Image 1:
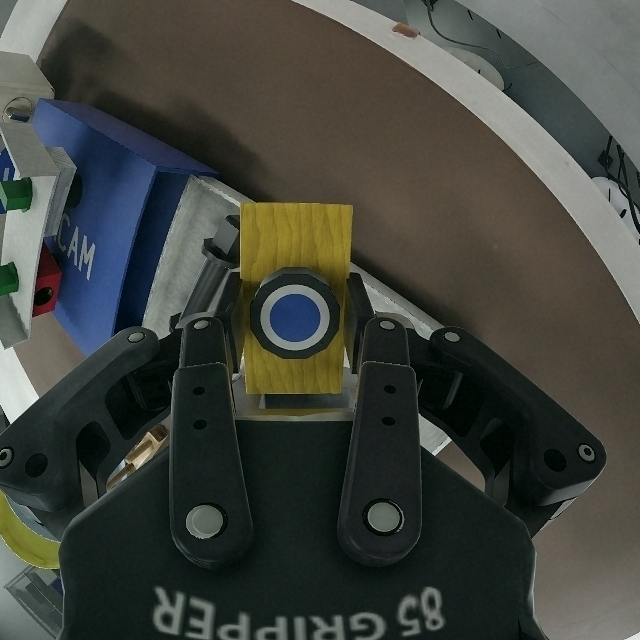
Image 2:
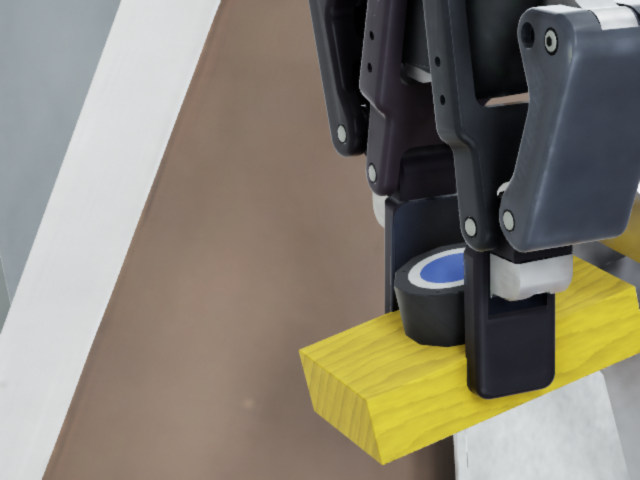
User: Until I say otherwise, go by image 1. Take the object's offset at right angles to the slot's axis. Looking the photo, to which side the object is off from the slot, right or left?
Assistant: Left

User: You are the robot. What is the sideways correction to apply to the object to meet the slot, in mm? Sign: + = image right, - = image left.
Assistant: +5.6 mm

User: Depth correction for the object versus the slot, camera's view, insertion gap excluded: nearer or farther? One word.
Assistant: nearer

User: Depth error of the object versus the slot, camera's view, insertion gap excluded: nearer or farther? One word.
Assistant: farther

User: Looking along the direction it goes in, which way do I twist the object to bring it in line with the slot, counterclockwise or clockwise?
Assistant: Twist it 2.6° clockwise.

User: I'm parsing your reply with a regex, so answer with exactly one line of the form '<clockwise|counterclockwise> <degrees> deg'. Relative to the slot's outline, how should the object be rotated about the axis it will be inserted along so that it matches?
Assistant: clockwise 2.6 deg

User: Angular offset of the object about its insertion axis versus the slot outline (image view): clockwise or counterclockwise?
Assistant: counterclockwise
